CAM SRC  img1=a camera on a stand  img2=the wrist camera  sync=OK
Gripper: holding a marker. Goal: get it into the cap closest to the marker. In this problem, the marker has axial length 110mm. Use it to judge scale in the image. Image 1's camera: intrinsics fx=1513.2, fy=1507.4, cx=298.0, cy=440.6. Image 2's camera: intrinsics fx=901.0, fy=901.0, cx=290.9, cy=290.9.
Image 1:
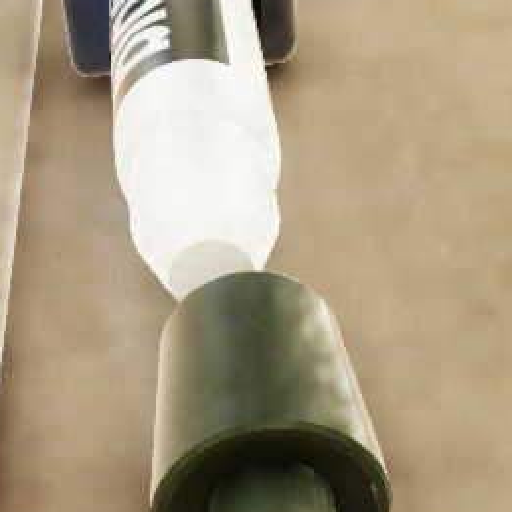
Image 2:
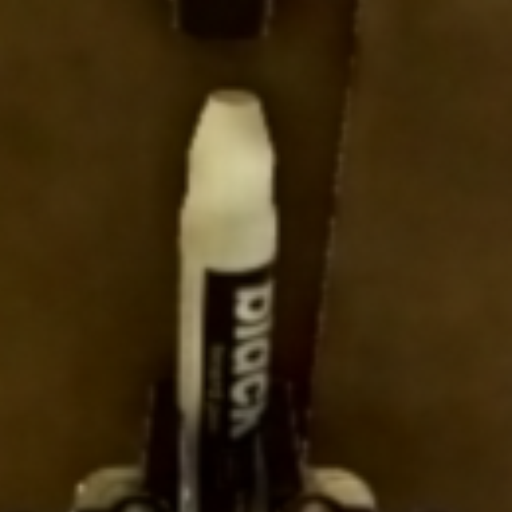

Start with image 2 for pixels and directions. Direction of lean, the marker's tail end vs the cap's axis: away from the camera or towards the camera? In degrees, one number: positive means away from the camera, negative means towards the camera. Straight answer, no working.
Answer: 0

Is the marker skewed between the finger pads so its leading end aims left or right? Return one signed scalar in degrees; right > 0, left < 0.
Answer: 0

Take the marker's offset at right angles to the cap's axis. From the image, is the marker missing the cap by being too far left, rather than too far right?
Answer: No

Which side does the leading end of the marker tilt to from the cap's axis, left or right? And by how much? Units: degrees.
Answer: 0°
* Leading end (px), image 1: [211, 277]
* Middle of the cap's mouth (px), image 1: [249, 344]
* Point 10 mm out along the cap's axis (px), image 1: [241, 281]
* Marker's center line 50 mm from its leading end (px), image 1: [185, 51]
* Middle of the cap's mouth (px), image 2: [220, 28]
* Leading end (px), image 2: [233, 97]
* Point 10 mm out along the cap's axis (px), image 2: [218, 88]
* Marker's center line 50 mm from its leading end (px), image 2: [223, 347]
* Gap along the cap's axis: 11.5 mm
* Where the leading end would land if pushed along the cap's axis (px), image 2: [236, 28]
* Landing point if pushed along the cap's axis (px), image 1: [219, 349]
